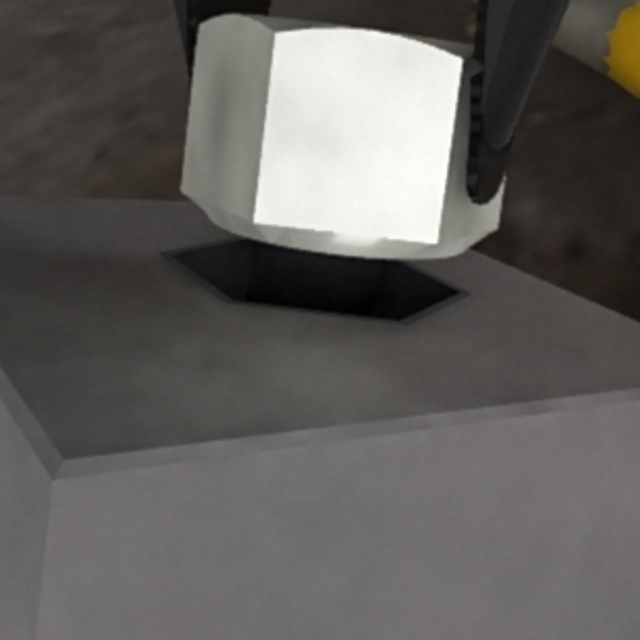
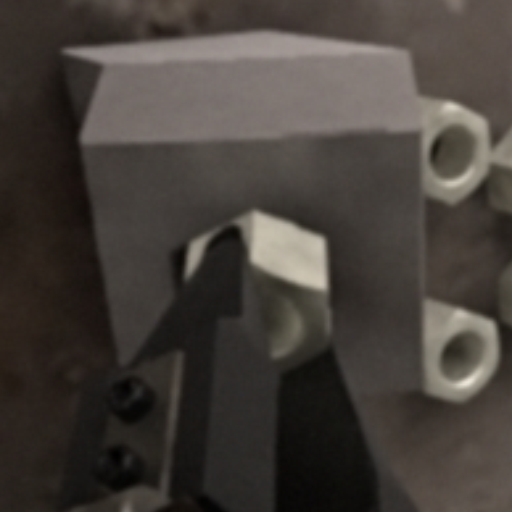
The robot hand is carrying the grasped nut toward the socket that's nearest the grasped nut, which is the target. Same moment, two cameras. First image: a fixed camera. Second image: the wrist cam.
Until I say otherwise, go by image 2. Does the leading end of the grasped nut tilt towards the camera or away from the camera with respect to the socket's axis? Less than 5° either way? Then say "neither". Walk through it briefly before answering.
If it were straight, the grasped nut would be seen about 37° from end-on
It's seen about 40° from end-on
Its rear end leans 40 - 37 = 3° away from the camera, so its leading end points towards the camera
Answer: neither
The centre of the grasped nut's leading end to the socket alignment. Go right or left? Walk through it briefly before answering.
Leading end at (260, 264), socket at (242, 282)
Gap along the axis ≈ 5.5 mm
Pushed straight in, it lands at (261, 242)
Its miss has a component of 16.2 px right
Scale that way ≈ 6.49 px/mm
Offset = 16.2 / 6.49 = 2.5 mm
Answer: left
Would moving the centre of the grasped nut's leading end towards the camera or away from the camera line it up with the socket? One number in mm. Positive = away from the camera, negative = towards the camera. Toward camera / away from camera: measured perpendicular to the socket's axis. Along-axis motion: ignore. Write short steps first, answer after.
Image 2: leading end at (260, 264), socket at (242, 282)
Image 1: leading end at (339, 230), socket at (318, 274)
Let g be the gap along the axis, d the offset away from image 2's camera, and s the offset to the right in image 2
s ≈ 2.5 mm
In image 2 it looks -2.9 mm out along the axis: 0.61 g + 0.79 d - 0.01 s = -2.9
In image 1 it looks 3.3 mm out along the axis: 0.97 g + 0.23 d - 0.11 s = 3.3
Solving: g = 5.6 mm, d = -7.9 mm
Answer: 7.9
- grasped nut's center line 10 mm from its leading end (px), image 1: (357, 90)
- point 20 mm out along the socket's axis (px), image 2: (237, 365)
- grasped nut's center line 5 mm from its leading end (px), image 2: (259, 285)
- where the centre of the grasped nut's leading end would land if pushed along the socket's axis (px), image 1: (328, 305)
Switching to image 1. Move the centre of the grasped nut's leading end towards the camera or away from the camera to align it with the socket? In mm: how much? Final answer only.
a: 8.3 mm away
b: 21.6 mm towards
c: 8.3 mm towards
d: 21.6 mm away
a
